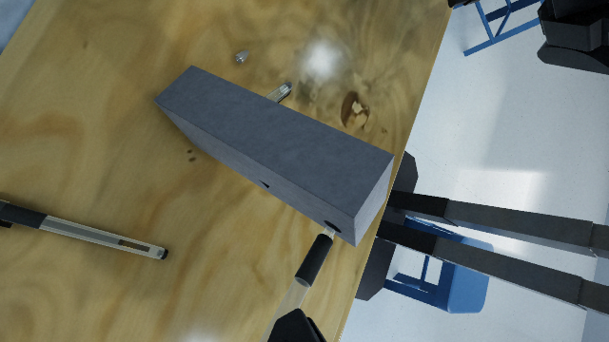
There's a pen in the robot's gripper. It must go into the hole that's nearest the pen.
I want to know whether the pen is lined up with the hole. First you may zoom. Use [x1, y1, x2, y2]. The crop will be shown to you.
[270, 190, 370, 290]
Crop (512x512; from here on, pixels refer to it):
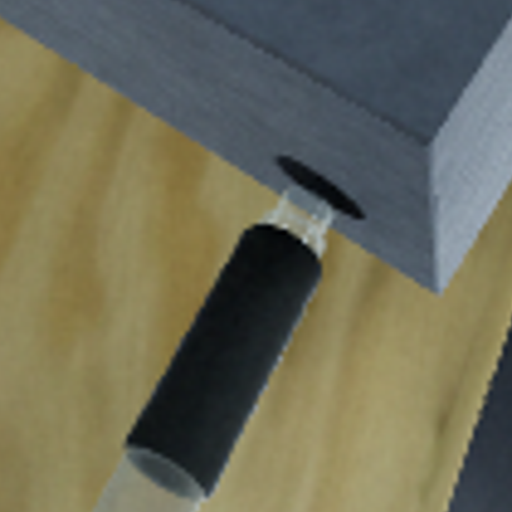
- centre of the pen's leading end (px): (308, 204)
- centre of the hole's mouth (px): (319, 187)
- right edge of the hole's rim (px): (364, 218)
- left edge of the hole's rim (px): (274, 156)
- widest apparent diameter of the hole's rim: 108 px
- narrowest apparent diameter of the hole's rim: 22 px
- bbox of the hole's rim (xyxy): [274, 155, 364, 219]
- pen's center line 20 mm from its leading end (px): (235, 340)
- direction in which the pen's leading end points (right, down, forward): [0.48, -0.66, 0.59]
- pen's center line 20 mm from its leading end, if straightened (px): (216, 343)
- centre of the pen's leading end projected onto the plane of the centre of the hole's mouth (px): (314, 195)
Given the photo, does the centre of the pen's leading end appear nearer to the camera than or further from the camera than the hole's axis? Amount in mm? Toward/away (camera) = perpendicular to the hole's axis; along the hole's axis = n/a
Unclear from this view: somewhere between 2 mm further and 15 mm further. I'd look again from closer, or from another side.
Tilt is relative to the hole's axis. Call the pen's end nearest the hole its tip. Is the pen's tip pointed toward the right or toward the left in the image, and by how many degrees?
Toward the left, 5°
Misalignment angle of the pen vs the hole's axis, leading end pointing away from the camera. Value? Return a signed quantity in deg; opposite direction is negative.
+18
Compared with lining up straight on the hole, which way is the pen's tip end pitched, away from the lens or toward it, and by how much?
Away from the lens, 18°
